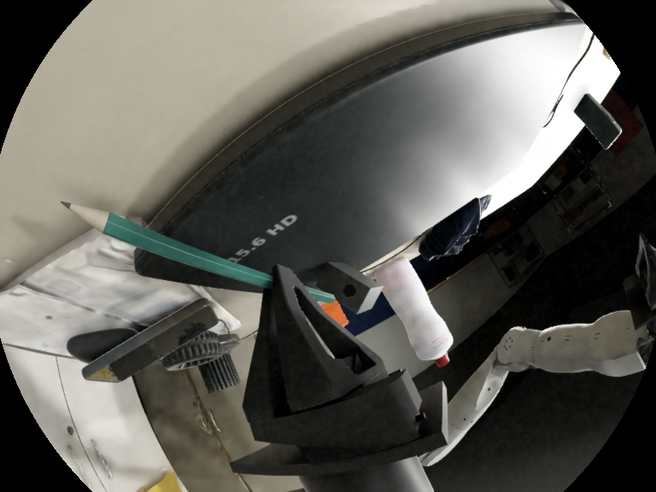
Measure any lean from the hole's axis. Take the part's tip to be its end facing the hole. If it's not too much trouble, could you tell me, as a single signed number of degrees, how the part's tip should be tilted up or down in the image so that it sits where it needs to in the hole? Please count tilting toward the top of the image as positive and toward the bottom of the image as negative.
+11°
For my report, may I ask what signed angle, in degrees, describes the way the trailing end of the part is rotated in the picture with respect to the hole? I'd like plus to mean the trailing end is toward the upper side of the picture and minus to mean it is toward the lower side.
+11°
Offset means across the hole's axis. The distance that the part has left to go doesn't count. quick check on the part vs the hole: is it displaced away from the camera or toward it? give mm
away from the camera, 5 mm
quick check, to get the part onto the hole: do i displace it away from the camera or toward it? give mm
toward the camera, 5 mm
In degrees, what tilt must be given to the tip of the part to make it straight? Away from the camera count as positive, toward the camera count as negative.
-6°
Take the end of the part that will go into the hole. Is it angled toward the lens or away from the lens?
Away from the lens
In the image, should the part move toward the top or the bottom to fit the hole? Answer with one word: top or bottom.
top
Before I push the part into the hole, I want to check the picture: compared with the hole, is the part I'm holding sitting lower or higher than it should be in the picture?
lower
